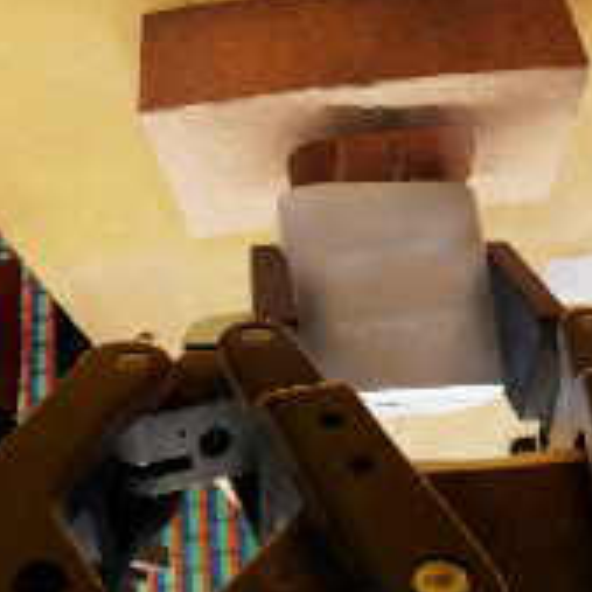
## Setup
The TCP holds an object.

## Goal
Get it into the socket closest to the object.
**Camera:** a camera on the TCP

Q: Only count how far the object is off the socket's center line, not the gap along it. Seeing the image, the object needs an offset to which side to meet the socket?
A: The right
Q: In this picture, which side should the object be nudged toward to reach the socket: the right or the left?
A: It should be nudged toward the right.
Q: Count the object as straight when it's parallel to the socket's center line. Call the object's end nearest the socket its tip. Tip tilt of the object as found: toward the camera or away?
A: As found, the tip is tilted 7° toward the camera.
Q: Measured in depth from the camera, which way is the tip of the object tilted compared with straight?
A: Toward the camera
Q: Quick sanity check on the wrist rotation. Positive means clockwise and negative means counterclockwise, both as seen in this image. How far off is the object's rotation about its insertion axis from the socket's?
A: 9°
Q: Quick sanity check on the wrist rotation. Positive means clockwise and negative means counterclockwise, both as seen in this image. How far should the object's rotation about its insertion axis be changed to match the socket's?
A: -9°
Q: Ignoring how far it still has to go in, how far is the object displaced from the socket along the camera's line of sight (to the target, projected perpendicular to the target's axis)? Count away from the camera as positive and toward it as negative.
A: -11 mm
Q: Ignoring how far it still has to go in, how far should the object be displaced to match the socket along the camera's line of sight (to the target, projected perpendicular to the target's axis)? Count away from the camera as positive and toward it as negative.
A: +11 mm
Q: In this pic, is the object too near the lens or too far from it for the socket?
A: Too near
